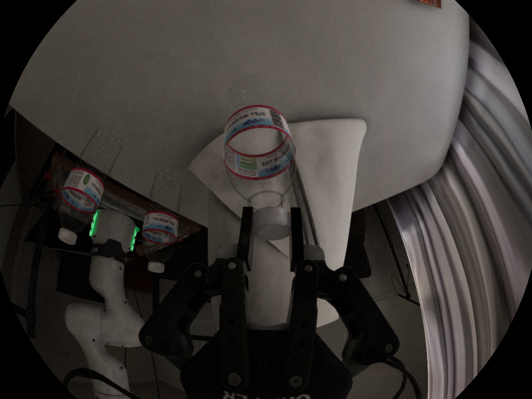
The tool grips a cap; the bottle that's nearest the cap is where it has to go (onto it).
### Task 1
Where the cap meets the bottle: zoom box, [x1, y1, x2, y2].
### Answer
[230, 170, 330, 270]
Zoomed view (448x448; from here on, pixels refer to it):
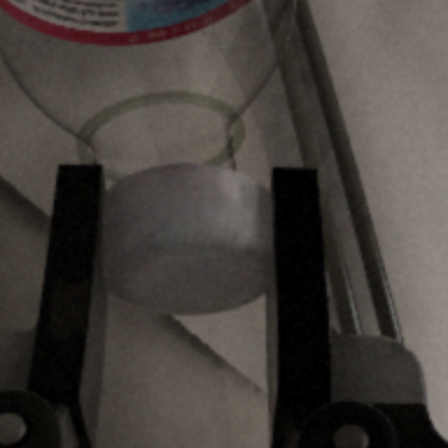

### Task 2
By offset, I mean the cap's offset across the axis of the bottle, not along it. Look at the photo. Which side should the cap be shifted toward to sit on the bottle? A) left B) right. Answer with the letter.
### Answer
A

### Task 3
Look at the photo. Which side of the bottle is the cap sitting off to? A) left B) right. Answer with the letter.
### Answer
B

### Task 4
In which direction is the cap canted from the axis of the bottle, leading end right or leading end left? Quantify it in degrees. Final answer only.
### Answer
right, 8°

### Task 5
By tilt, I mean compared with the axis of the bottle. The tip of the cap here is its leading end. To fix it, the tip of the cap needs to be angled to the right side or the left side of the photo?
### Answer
It needs to be angled to the left side.

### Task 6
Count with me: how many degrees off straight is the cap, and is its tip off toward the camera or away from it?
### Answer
6 degrees, away from the camera.
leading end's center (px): (188, 213)
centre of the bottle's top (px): (169, 199)
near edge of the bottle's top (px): (163, 164)
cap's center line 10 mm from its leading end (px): (187, 269)
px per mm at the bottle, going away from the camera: 2.9
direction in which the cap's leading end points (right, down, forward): [0.03, -0.80, 0.61]
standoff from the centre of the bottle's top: 2.6 mm
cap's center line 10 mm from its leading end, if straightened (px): (196, 271)
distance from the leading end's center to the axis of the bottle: 2.7 mm
